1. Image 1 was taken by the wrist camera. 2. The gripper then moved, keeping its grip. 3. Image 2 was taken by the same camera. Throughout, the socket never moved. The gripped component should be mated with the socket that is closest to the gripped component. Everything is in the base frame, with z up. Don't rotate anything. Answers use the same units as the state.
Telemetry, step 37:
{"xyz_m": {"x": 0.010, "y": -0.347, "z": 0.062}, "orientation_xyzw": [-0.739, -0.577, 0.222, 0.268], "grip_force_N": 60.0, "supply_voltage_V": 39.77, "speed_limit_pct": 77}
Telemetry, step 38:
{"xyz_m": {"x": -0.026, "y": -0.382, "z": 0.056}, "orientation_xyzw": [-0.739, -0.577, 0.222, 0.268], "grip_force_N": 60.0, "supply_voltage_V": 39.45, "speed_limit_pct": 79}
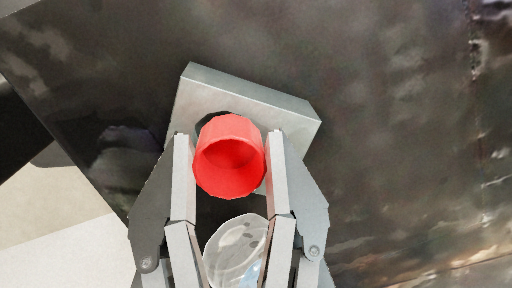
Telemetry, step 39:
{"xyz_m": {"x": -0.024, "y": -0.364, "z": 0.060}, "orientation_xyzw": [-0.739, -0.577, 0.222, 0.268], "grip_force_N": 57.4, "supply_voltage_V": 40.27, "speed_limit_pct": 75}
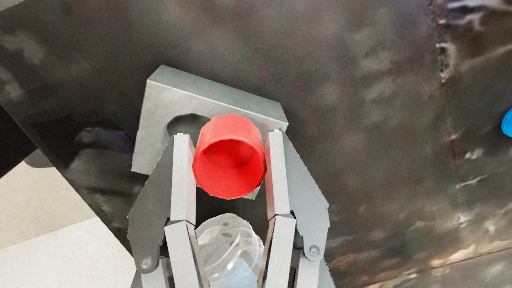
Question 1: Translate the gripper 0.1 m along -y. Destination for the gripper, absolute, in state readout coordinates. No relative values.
{"x": -0.024, "y": -0.464, "z": 0.060}
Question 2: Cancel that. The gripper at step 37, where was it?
{"x": 0.010, "y": -0.347, "z": 0.062}
